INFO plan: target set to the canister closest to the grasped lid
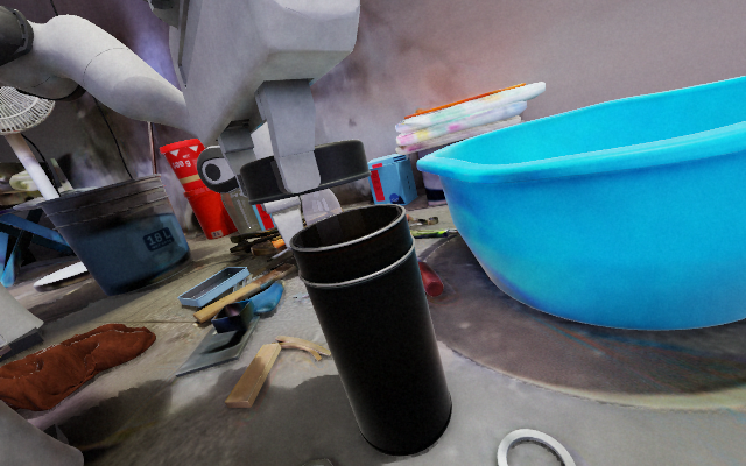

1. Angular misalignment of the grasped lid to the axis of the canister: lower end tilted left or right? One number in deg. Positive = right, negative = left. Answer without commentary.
-3
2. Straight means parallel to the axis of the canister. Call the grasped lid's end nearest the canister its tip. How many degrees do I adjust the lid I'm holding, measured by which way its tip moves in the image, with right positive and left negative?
3°
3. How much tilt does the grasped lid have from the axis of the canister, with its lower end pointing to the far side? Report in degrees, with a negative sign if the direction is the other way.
-5
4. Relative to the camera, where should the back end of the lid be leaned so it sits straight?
Toward the camera
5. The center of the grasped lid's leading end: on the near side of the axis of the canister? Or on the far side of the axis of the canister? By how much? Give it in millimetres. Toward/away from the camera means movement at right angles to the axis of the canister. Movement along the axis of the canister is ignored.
Unclear from this view: somewhere between 7.0 mm to the far side and 20.0 mm to the far side. I'd look again from closer, or from another side.
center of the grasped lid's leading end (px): (312, 189)
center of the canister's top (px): (347, 223)
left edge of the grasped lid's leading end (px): (250, 203)
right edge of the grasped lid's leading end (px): (370, 174)
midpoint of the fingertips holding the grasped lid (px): (276, 195)
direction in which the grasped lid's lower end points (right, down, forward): [0.22, 0.95, 0.23]
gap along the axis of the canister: 26.6 mm
